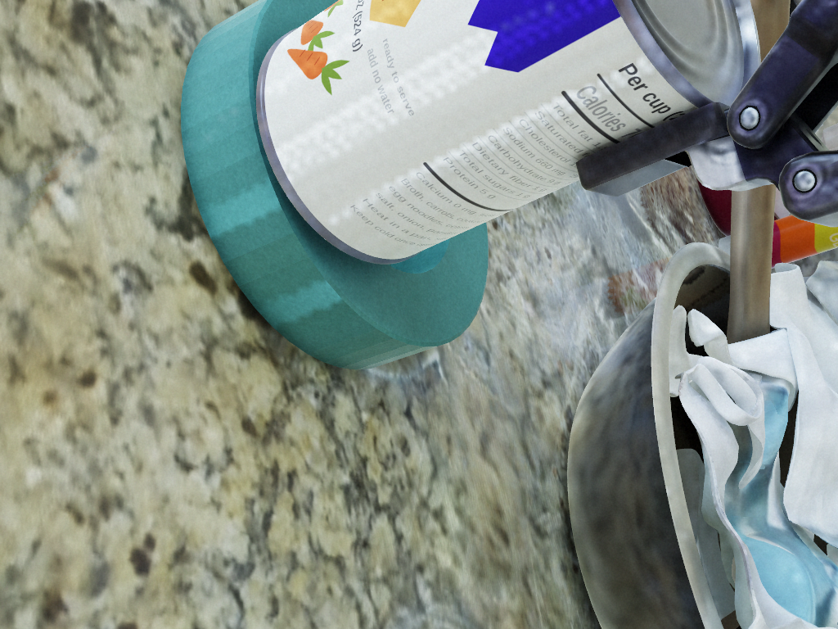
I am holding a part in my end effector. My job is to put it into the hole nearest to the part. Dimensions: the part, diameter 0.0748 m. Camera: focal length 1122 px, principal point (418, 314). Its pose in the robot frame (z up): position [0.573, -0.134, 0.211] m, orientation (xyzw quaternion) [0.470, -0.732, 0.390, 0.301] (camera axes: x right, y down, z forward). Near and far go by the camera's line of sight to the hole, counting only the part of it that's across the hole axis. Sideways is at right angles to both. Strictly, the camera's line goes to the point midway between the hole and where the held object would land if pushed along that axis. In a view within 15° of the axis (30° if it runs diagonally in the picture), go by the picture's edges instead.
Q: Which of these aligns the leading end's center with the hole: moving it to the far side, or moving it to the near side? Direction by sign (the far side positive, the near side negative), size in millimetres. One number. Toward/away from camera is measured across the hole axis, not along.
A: 30.2

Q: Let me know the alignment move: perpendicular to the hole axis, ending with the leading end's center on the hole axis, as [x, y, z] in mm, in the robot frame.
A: [-5.6, -30.8, 0.0]

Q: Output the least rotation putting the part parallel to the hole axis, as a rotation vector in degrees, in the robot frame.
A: [7, -2, 0]

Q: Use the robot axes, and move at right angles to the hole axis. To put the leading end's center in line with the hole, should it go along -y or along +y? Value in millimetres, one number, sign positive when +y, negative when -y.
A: -30.8

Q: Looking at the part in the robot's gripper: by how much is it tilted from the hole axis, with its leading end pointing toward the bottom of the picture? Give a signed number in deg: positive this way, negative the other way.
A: 3

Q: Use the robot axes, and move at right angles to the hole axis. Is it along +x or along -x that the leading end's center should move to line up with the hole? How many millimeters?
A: -x, 5.6 mm

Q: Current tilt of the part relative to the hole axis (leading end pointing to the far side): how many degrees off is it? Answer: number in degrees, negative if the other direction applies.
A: 7

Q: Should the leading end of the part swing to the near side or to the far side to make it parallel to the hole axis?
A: near side

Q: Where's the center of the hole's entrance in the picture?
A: (384, 160)

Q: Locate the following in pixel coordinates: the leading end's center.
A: (354, 145)

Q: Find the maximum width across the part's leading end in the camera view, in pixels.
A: 256 px

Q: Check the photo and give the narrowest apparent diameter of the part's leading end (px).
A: 155 px

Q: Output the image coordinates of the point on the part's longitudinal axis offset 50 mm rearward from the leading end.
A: (481, 73)

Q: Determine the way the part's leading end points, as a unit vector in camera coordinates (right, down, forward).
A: [-0.73, 0.29, 0.62]

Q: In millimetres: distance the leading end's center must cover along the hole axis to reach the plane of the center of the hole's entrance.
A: 9.8 mm

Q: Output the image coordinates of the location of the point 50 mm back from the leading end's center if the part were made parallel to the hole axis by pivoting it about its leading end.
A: (495, 78)

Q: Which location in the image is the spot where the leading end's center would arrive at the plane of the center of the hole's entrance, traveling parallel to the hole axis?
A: (328, 157)
